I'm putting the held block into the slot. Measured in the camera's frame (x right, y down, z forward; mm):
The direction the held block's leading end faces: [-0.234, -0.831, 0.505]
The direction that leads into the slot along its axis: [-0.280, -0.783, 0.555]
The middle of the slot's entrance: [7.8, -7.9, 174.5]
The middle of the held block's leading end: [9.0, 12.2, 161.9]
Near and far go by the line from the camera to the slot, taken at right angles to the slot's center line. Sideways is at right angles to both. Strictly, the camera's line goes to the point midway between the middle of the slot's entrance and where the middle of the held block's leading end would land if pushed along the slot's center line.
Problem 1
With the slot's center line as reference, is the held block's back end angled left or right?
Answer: left
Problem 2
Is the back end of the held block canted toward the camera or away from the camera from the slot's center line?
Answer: away
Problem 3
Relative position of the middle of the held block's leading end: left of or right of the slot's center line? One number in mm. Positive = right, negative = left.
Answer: -6
